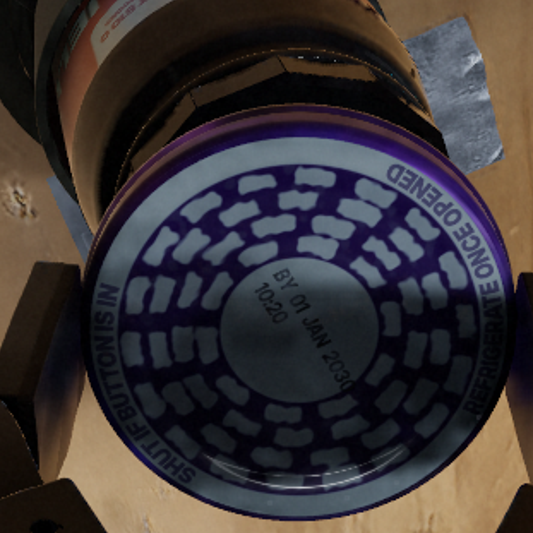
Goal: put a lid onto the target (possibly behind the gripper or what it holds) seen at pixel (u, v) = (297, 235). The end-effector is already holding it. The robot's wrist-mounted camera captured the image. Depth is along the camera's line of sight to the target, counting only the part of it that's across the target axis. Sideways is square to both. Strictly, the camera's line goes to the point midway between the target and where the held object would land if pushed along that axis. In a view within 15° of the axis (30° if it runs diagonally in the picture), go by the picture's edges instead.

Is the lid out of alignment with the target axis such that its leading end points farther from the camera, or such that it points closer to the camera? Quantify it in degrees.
11° farther
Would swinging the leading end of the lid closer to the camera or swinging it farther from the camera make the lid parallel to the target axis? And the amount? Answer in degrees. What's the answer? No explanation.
11° closer
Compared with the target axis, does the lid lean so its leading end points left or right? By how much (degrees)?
9° right
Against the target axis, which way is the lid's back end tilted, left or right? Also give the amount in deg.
9° left
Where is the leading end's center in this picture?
(298, 310)
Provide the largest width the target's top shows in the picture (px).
346
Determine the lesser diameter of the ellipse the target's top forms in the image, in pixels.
295
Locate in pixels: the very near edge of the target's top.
(228, 90)
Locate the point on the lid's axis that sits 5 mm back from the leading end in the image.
(299, 324)
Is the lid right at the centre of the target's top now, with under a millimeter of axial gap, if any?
no
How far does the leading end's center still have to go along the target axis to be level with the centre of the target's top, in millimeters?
24 mm
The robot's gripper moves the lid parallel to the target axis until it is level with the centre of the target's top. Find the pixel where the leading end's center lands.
(266, 240)
